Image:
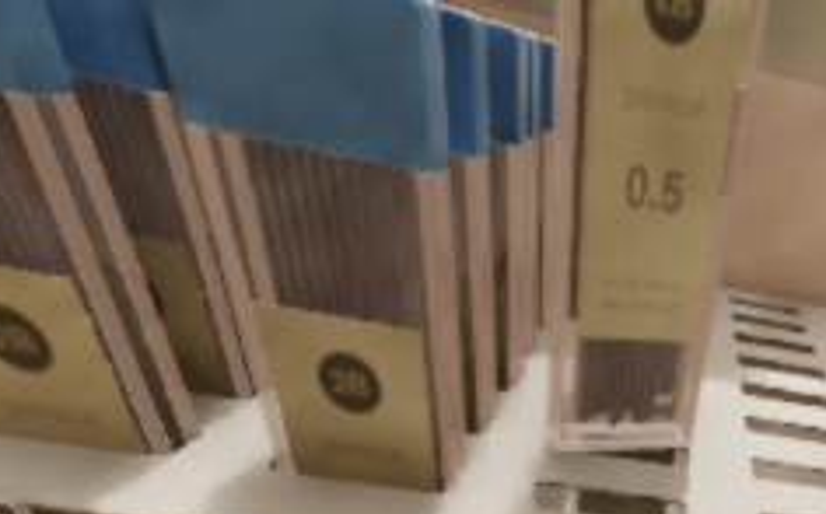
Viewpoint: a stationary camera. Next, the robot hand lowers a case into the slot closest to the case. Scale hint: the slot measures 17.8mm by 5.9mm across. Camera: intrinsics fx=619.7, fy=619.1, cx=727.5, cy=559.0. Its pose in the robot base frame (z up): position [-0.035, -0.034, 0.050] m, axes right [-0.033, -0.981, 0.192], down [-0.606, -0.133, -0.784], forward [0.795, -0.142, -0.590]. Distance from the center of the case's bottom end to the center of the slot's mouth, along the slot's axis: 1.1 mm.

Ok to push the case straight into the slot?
No. Turn the case 21° clockwise, as seen from its tail end. Then push it straight in.
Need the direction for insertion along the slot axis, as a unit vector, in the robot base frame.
[0.00, 0.00, -1.00]
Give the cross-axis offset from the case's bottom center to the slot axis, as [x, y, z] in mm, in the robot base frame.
[0.3, -0.4, 0.0]
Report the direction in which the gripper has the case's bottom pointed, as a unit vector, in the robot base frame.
[0.03, 0.00, -1.00]
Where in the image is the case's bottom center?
(620, 440)
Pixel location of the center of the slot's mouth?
(623, 447)
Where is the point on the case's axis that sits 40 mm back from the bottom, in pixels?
(659, 51)
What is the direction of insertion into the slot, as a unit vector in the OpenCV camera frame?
[-0.19, 0.78, 0.59]
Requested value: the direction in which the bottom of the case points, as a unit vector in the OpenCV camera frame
[-0.20, 0.77, 0.61]
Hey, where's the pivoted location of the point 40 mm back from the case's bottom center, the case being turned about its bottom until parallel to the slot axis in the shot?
(659, 51)
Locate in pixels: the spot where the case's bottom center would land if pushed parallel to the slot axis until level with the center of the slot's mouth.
(619, 447)
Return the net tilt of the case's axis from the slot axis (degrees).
2°
